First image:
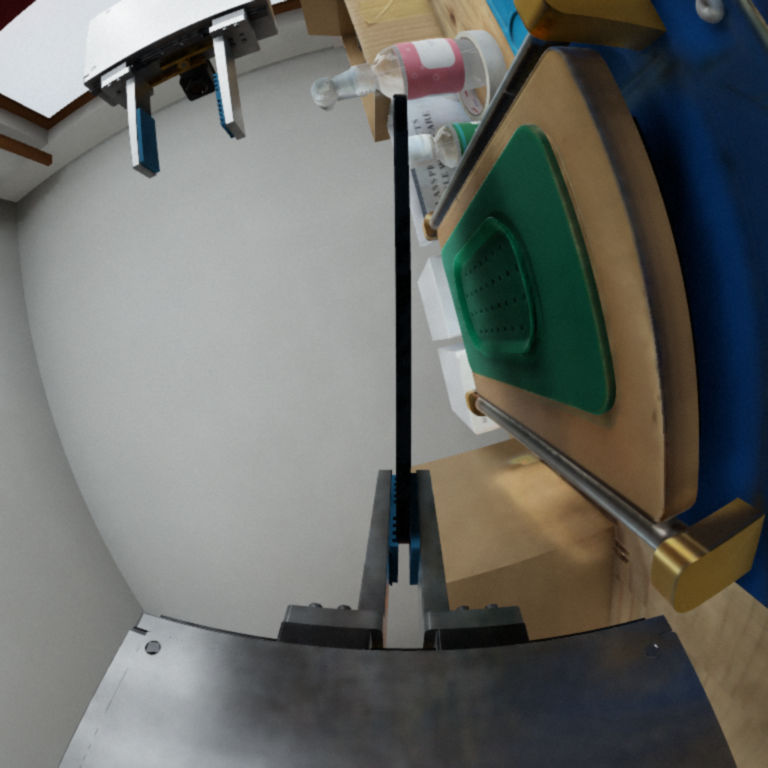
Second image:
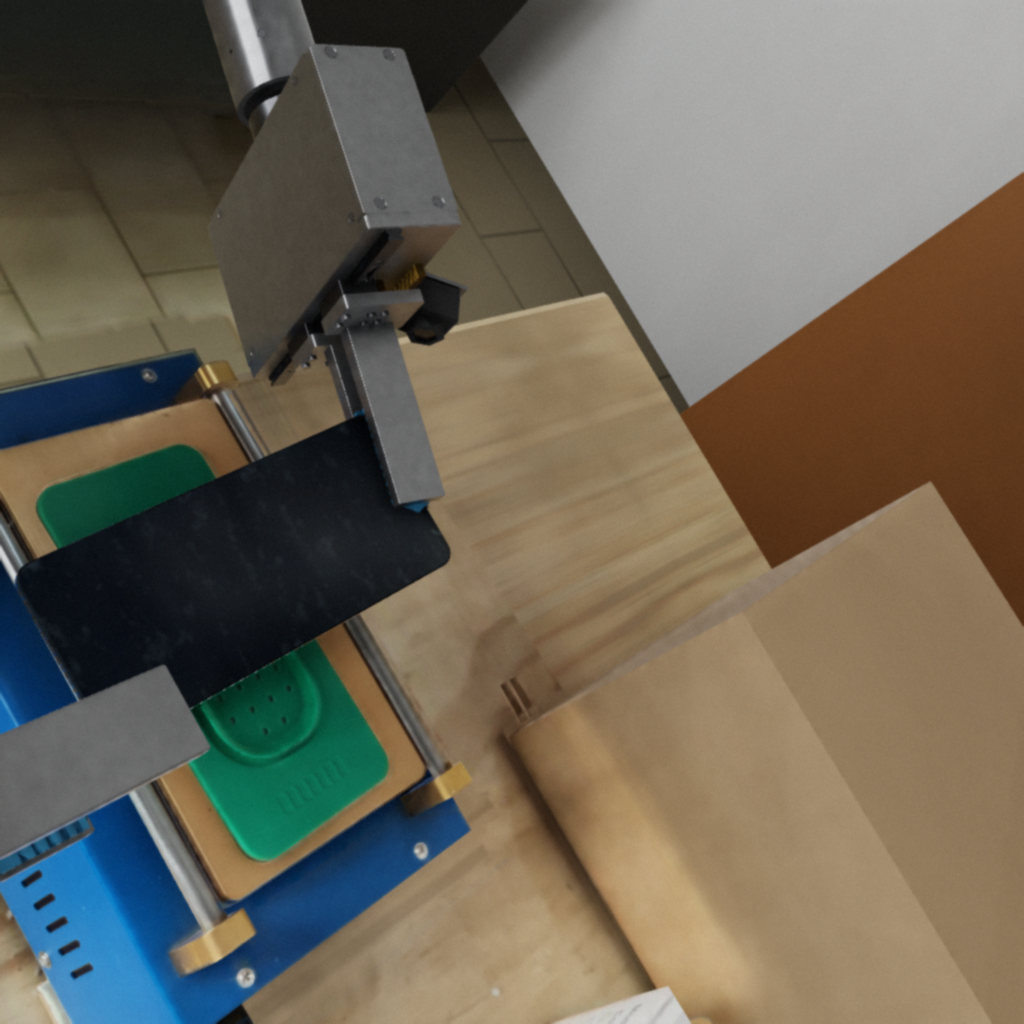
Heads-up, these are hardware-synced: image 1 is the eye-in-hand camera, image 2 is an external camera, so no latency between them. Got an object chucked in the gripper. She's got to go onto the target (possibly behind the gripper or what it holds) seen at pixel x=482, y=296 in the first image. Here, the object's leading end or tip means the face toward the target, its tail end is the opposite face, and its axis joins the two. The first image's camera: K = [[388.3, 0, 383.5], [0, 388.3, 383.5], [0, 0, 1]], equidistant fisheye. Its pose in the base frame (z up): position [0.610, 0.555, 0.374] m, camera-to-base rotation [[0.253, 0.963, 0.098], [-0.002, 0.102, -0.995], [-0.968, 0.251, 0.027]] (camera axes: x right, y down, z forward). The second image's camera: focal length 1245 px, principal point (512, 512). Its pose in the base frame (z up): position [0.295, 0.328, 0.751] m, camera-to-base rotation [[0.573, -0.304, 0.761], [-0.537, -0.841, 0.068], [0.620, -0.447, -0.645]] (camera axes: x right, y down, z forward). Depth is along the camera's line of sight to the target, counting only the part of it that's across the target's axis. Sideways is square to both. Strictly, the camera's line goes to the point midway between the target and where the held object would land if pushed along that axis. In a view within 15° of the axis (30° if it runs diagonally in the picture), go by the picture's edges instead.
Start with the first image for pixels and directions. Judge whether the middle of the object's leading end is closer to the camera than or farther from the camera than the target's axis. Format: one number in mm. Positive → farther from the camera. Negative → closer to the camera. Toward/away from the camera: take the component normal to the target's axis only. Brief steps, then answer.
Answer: The first image: leading end at (409, 316), target at (482, 296)
The second image: leading end at (250, 567), target at (224, 636)
Let g be the gap along the axis, d the offset away from the first image's camera, and s the offset downward in the first image
s ≈ 0.8 mm
In the first image it looks 30.5 mm out along the axis: 0.96 g + 0.27 d = 30.5
In the second image it looks -14.8 mm across the axis (down is positive): 0.97 d + 0.23 s = -14.8
Solving: g = 36.1 mm, d = -15.4 mm
Answer: -15.4
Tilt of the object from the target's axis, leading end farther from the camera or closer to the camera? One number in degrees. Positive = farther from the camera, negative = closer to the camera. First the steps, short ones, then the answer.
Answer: If it were straight, the object would be seen about 85° from end-on
It's seen about 89° from end-on
Its tail end leans 89 - 85 = 4° farther from the camera, so its leading end points closer to the camera
Answer: -4
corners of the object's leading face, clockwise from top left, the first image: (406, 86), (409, 551), (407, 478), (405, 168)
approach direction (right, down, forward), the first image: [0.97, -0.25, -0.03]
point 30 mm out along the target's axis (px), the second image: (260, 607)
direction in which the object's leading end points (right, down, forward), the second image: [-0.48, 0.32, 0.82]
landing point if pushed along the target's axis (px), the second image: (208, 603)
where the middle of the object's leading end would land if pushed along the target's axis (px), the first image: (493, 296)
